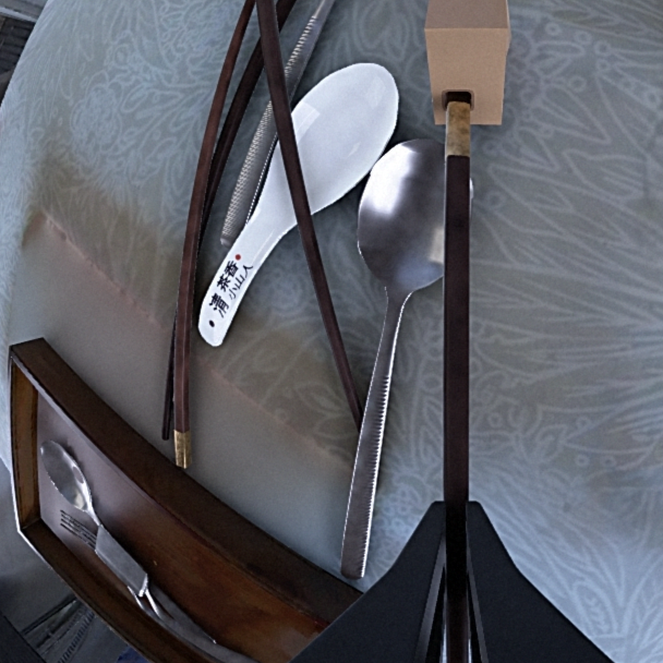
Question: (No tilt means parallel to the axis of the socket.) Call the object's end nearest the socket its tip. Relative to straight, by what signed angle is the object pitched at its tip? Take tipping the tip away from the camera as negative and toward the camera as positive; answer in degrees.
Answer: +3°
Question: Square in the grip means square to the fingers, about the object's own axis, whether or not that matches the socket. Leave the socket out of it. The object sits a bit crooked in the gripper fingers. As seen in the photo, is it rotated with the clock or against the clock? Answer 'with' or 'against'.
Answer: with
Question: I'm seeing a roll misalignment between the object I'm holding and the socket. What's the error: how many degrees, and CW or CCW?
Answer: 10° CW
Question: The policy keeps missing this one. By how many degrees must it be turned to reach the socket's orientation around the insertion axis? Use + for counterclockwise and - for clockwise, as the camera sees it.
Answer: 10°
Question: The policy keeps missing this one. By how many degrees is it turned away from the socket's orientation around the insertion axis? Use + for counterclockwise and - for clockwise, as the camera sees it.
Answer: -10°
